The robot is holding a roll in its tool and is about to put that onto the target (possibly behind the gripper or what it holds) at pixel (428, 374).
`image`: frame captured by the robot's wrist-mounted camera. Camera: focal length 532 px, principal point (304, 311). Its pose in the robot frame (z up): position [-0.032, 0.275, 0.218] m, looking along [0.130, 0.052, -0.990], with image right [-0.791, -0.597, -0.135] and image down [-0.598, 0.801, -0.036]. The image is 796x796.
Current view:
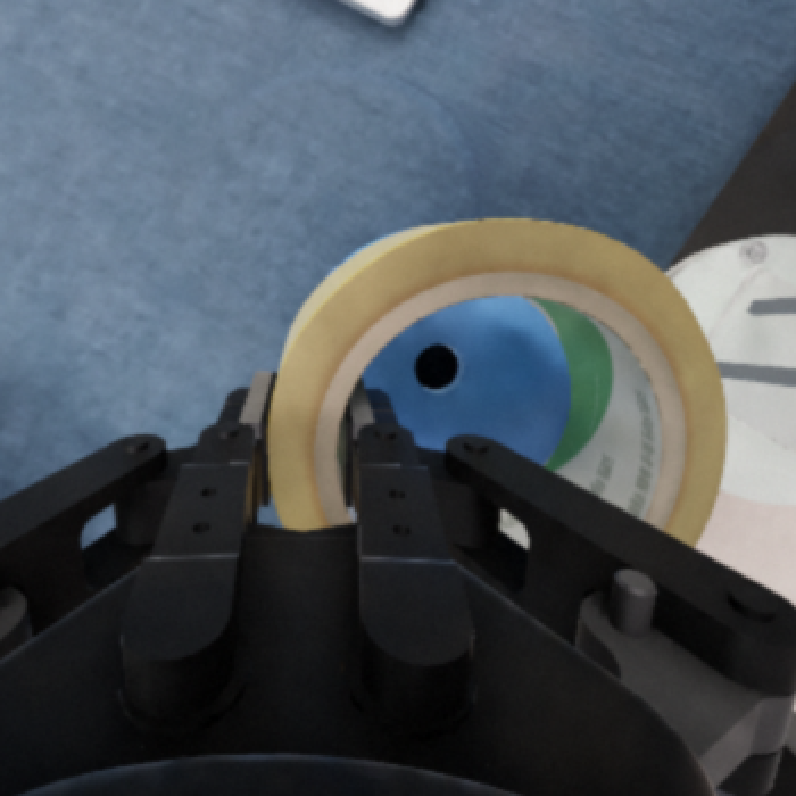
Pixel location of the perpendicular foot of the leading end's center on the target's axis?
(436, 380)
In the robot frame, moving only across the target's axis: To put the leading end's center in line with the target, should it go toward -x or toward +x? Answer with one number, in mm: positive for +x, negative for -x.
5
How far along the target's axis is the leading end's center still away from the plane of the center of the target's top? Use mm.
Can't tell exactly when looking along the axis: probably 23 to 44 mm. A look from the side would settle it.
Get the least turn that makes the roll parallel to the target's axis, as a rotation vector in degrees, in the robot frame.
[5, 12, 0]
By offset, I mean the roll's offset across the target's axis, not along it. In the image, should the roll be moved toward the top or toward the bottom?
Top
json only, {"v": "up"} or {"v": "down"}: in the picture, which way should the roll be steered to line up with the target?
{"v": "up"}
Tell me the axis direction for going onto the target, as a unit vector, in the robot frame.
[0.00, 0.00, -1.00]
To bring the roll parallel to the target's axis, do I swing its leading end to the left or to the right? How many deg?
right, 7 degrees
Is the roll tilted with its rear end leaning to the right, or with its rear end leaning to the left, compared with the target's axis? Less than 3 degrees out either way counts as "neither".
right
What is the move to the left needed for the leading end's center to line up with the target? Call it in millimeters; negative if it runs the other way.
3
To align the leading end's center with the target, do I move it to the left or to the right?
left
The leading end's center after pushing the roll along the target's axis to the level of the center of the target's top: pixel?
(438, 385)
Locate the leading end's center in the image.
(447, 393)
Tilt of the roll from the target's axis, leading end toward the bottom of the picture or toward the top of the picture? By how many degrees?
up, 11 degrees
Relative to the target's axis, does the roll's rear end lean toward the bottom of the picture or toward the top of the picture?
down
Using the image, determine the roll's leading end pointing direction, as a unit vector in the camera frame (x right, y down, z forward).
[0.02, -0.15, 0.99]
